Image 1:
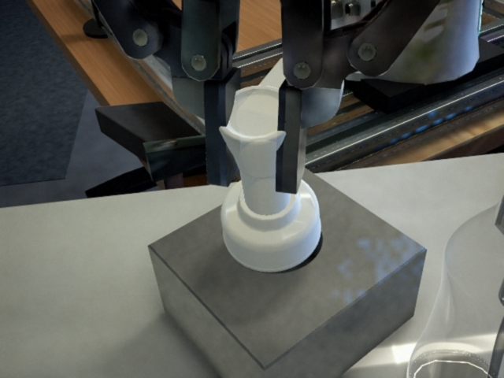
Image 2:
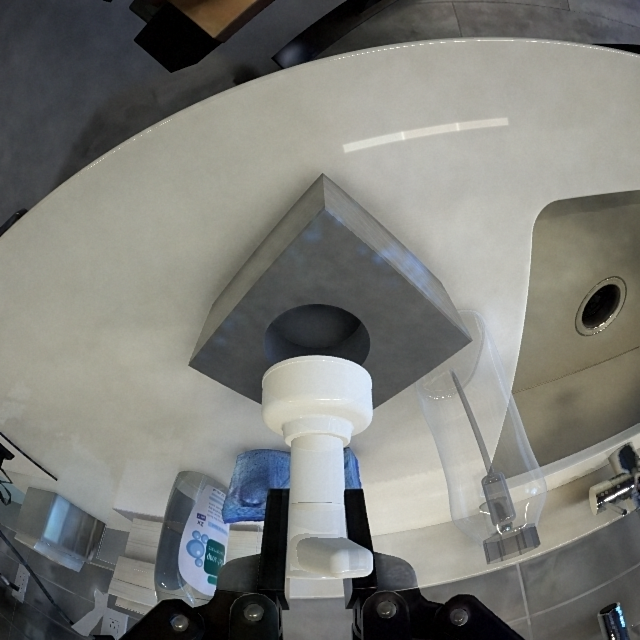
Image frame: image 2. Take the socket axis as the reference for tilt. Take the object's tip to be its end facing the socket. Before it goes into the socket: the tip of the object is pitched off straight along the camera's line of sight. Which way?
Toward the lens

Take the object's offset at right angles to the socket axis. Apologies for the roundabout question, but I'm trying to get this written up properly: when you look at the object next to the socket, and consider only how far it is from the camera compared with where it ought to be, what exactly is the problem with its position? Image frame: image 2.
It's too far from the camera

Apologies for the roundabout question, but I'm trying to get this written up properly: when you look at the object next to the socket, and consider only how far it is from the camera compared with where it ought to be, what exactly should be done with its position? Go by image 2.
Move it closer to the camera

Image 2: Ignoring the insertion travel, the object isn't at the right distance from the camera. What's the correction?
Bring it closer to the camera.
